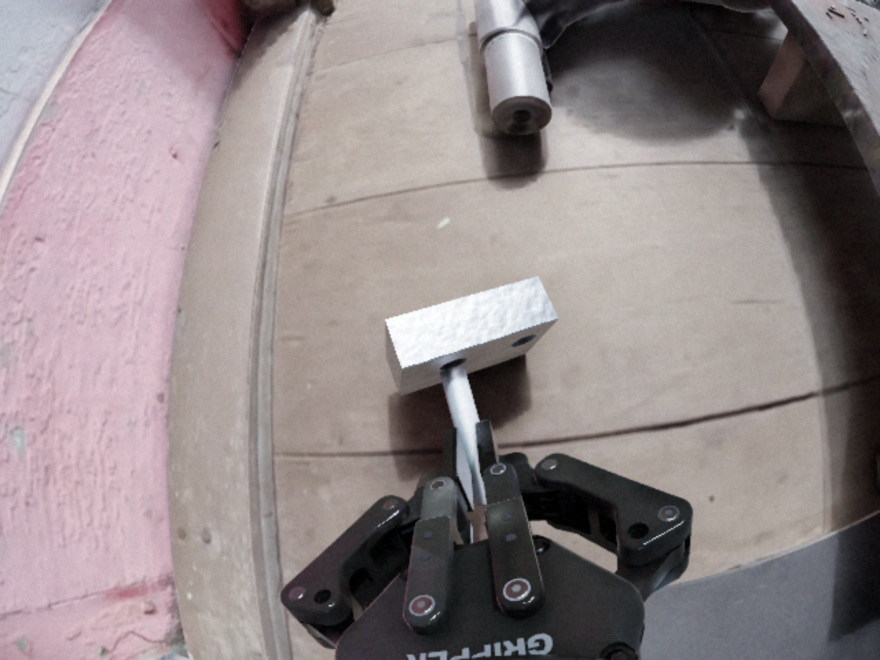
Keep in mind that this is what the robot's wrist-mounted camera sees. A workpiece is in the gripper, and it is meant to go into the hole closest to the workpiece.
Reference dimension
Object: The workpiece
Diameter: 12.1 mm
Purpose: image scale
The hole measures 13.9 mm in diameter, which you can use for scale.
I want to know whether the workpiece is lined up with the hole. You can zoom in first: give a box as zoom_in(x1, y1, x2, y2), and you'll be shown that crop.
zoom_in(380, 320, 520, 460)
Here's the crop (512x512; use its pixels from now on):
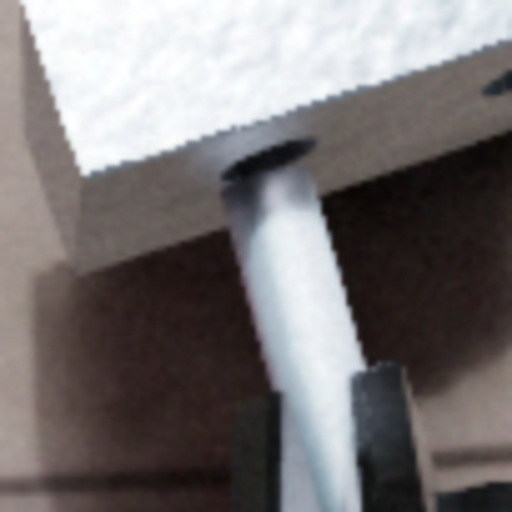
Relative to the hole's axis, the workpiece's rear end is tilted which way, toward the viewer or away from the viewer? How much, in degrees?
1.9° away
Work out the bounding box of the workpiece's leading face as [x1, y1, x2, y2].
[219, 164, 308, 193]
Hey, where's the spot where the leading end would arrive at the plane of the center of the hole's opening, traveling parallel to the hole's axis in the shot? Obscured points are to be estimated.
(258, 164)
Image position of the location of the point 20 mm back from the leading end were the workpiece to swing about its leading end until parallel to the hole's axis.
(318, 319)
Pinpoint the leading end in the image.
(264, 179)
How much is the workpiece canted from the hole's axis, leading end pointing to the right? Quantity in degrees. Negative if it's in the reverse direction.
+5.7
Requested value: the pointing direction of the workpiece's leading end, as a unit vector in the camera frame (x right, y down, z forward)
[-0.25, -0.93, 0.28]
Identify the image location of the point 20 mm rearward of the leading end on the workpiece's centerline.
(304, 324)
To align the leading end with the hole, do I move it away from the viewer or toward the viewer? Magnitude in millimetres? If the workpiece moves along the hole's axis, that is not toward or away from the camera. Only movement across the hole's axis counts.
Can't tell exactly from this view: probably between 4 mm toward and 9 mm away. A closer look or another angle would help.
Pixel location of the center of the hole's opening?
(269, 160)
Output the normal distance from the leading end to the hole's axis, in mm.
2
